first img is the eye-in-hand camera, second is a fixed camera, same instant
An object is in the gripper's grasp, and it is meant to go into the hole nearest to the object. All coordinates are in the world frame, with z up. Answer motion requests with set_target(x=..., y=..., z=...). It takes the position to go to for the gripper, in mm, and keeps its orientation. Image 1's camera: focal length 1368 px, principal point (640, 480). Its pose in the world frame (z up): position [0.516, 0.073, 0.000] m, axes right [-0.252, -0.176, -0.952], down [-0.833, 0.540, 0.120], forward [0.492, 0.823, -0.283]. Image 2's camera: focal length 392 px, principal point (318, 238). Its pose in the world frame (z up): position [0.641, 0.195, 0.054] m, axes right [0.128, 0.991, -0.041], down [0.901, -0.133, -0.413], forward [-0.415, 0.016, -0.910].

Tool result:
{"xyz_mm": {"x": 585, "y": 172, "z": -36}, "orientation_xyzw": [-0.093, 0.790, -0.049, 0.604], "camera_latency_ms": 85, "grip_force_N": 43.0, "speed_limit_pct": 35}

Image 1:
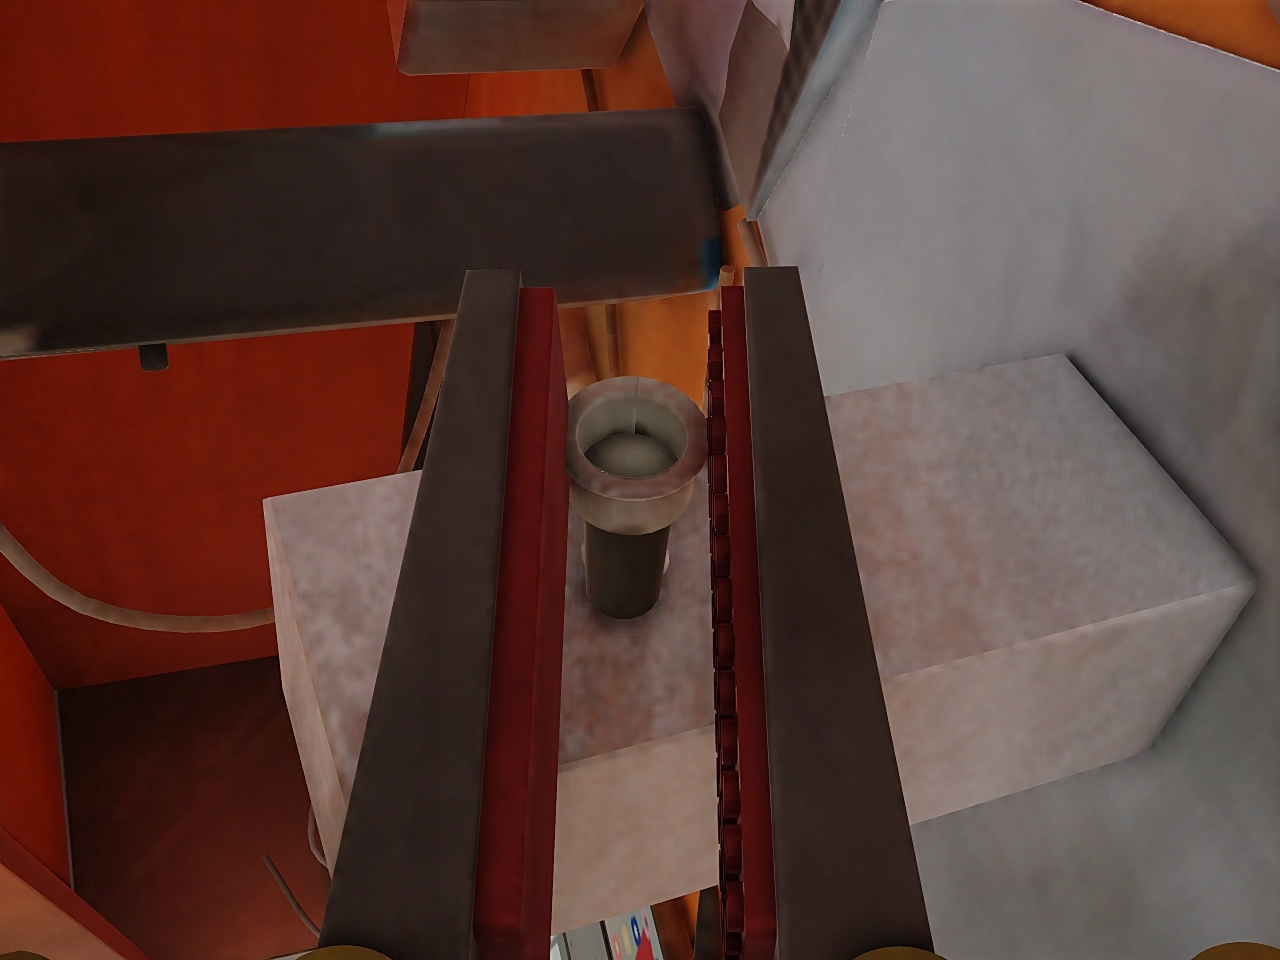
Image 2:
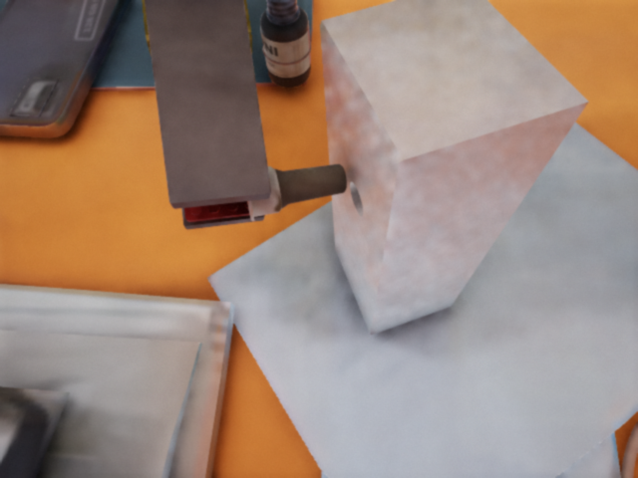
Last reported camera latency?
85 ms
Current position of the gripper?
{"x": 585, "y": 172, "z": -36}
